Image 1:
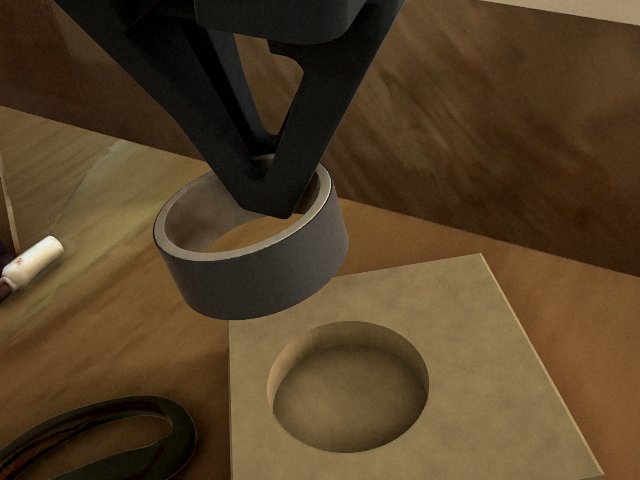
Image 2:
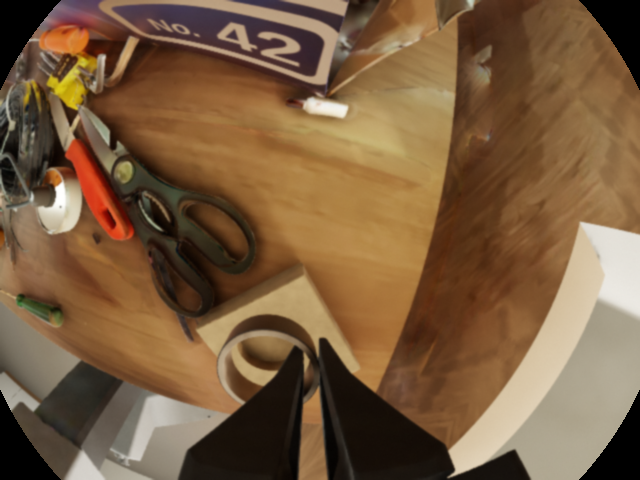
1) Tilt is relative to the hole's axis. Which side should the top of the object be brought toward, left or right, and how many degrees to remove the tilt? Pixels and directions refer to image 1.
Right, 8°

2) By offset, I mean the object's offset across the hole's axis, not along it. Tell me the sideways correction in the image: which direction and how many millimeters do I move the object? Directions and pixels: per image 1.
Right, 17.1 mm

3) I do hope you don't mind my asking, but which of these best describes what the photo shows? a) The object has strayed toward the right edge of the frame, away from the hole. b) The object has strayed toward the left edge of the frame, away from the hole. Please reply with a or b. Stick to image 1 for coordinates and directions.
b

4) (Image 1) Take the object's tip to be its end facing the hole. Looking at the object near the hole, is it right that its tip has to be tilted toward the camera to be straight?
No

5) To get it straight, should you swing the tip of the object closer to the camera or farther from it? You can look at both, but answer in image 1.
farther

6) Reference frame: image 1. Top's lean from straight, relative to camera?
3° away from the camera.

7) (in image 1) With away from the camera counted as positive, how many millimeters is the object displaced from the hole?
12.3 mm
